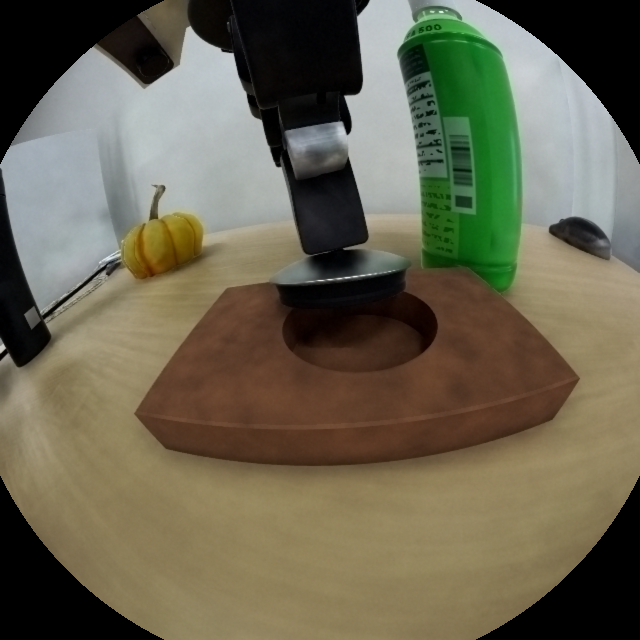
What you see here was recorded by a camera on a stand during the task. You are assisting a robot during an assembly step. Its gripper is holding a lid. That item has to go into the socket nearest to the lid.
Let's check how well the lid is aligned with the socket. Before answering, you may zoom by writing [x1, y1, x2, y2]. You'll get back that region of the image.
[180, 200, 480, 500]
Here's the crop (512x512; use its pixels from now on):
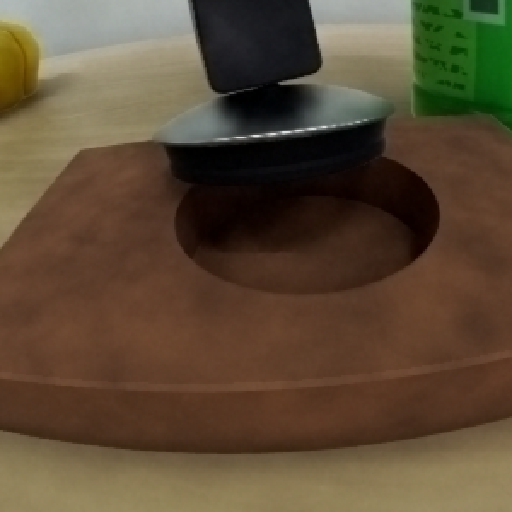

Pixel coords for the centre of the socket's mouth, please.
(306, 200)

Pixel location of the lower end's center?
(277, 154)

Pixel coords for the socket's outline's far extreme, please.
(299, 146)

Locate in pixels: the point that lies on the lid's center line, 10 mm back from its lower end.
(271, 107)

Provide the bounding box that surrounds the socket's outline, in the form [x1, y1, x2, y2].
[174, 145, 439, 294]

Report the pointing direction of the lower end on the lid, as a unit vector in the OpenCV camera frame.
[0.14, 0.94, 0.31]

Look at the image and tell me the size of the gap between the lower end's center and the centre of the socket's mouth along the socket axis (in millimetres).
5.4 mm

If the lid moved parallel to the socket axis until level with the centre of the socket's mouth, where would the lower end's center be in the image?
(279, 176)

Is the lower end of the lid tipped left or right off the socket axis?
right

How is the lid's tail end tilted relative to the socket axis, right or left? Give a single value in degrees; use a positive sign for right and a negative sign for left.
-2

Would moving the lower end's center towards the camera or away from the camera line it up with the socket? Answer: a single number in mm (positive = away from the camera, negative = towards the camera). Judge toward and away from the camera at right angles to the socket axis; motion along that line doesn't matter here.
-10.7

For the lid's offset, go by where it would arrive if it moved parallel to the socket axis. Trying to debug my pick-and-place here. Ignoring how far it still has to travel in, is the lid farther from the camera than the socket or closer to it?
Farther

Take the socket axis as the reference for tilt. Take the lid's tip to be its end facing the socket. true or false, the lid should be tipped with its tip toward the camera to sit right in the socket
false

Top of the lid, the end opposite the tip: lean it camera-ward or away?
Camera-ward

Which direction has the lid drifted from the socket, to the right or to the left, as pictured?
It has drifted to the left.

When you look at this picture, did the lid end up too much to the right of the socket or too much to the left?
left

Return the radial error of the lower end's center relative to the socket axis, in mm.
11.9 mm
